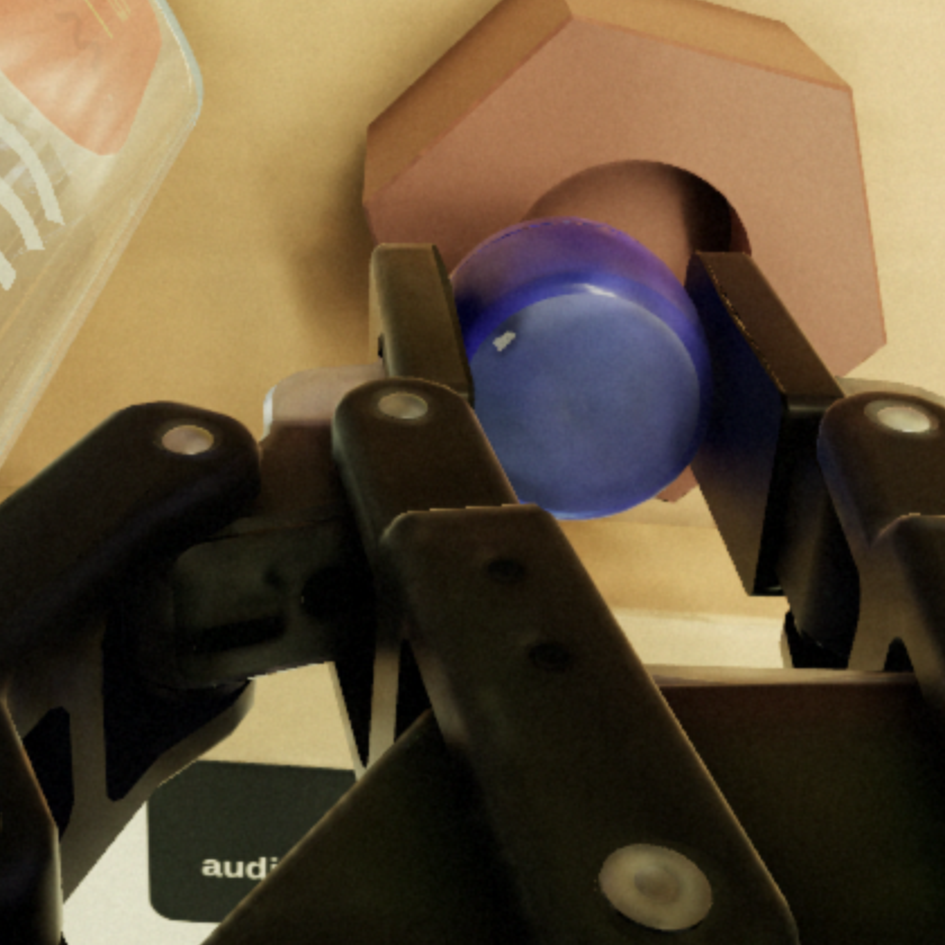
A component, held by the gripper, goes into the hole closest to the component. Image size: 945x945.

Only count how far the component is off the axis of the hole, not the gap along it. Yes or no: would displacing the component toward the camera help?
No
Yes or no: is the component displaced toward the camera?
Yes
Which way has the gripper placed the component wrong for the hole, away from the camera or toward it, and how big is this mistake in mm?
Toward the camera, 5 mm.
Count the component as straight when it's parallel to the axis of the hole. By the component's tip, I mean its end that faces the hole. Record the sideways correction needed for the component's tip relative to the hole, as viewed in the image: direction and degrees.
Right, 2°
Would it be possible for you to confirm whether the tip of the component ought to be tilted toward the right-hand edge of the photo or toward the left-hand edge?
It ought to be tilted toward the right-hand edge.
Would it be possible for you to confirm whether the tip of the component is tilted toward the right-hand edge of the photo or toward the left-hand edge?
It is tilted toward the left-hand edge.
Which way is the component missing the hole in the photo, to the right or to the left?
It's missing it to the left.
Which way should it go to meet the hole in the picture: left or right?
Right
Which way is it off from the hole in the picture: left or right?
Left
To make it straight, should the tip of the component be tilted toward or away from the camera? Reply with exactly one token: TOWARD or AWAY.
TOWARD
